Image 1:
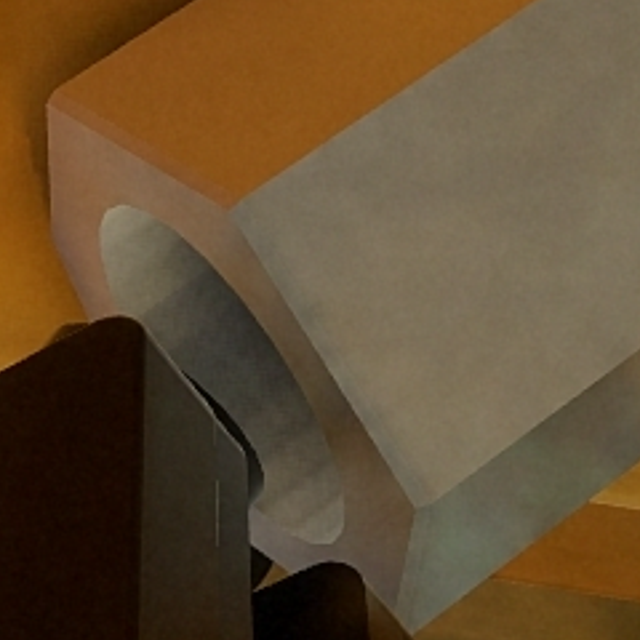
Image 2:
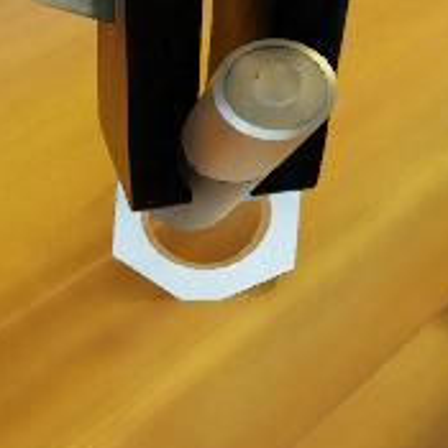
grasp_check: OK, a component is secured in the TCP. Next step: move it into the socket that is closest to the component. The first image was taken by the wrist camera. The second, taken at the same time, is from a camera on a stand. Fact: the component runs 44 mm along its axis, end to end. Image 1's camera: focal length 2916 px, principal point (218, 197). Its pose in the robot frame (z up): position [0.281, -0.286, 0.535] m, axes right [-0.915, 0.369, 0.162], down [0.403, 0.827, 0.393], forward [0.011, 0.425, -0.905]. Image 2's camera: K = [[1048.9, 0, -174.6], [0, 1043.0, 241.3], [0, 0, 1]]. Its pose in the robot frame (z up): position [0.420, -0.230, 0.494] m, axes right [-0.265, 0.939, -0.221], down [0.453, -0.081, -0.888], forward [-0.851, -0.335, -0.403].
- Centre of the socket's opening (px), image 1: (218, 377)
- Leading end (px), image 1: (160, 409)
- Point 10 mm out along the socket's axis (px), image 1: (22, 514)
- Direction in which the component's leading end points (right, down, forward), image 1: [0.55, -0.71, 0.44]
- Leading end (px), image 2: (188, 194)
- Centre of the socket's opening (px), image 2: (204, 212)
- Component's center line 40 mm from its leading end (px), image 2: (267, 96)
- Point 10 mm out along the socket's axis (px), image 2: (205, 215)
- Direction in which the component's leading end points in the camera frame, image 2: [0.15, 0.19, 0.97]
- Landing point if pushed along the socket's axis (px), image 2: (188, 194)
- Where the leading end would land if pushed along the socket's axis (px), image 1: (235, 356)
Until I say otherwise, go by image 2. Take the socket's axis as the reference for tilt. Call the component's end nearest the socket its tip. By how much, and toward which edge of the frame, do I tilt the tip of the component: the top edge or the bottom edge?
15° toward the top edge
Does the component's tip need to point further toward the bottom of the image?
No
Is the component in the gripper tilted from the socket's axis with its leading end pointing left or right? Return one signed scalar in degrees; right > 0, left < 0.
-10
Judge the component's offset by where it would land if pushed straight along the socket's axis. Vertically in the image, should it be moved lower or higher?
Lower
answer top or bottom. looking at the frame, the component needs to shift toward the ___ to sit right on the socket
bottom
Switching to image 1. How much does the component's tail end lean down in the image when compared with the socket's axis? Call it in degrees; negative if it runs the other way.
17
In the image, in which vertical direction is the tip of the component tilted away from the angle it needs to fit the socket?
Up
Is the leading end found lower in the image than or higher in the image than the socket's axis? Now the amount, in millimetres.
Higher, 0.3 mm
